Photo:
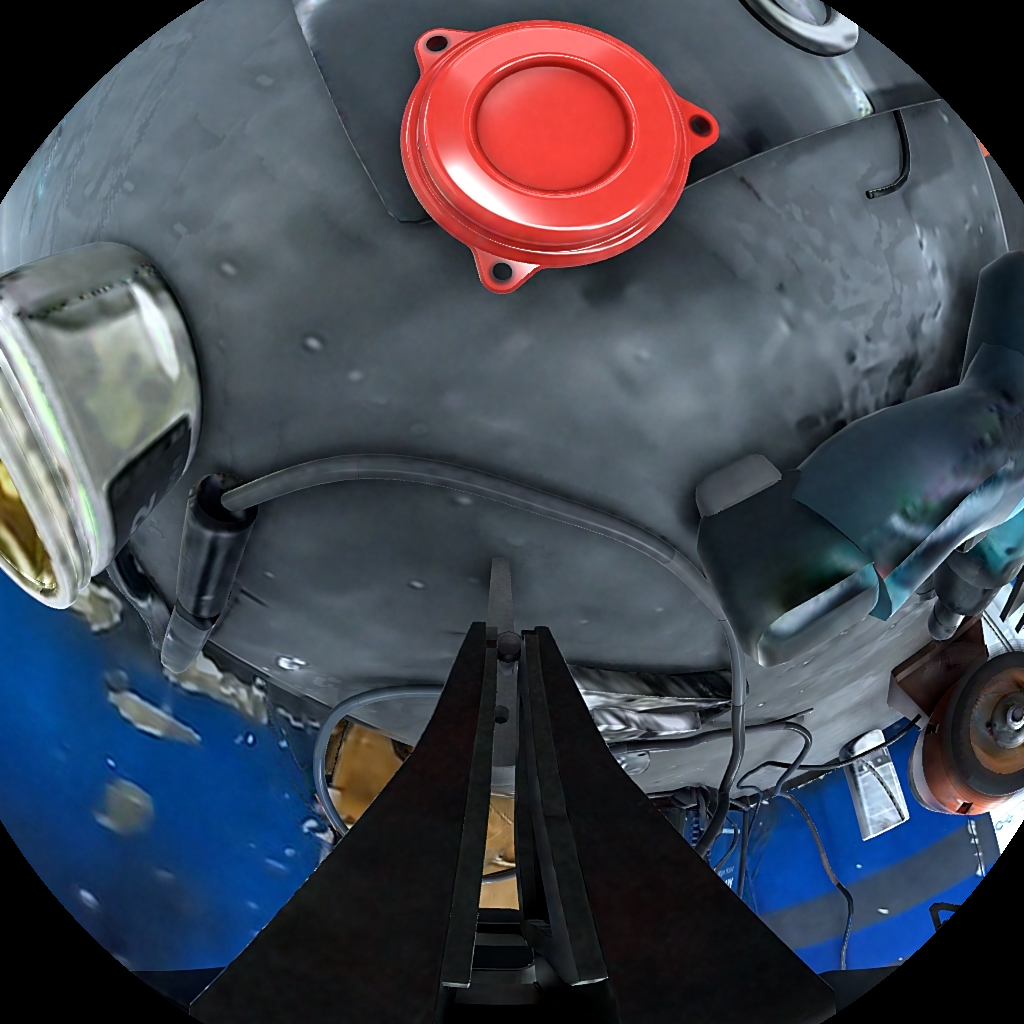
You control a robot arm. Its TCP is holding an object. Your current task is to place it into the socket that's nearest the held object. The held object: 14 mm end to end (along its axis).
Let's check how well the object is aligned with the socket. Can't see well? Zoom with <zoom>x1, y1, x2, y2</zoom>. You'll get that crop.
<zoom>400, 610, 550, 760</zoom>
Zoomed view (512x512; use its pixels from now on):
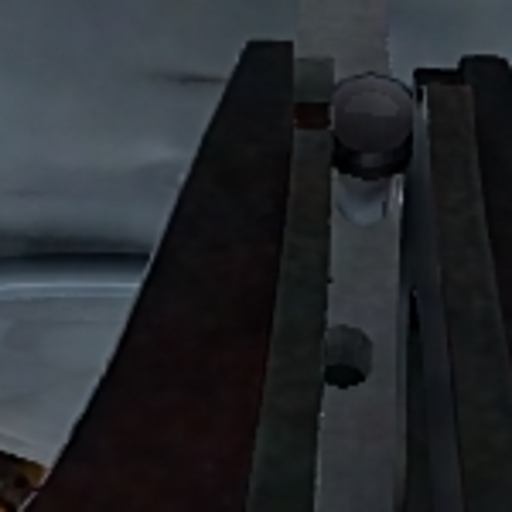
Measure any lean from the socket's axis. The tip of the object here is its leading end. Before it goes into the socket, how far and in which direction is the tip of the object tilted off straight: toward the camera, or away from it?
5° away from the camera
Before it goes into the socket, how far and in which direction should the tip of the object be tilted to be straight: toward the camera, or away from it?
5° toward the camera
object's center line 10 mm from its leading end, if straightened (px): (370, 122)
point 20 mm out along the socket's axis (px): (350, 245)
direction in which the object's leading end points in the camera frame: [-0.04, 0.74, 0.68]
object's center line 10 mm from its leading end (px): (368, 133)
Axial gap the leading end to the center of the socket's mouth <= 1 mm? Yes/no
no
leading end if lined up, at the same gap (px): (353, 203)
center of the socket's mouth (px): (341, 356)
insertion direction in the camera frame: [-0.05, 0.79, 0.62]
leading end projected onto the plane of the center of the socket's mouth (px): (350, 354)
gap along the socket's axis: 26.0 mm
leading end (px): (363, 202)
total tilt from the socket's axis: 5°
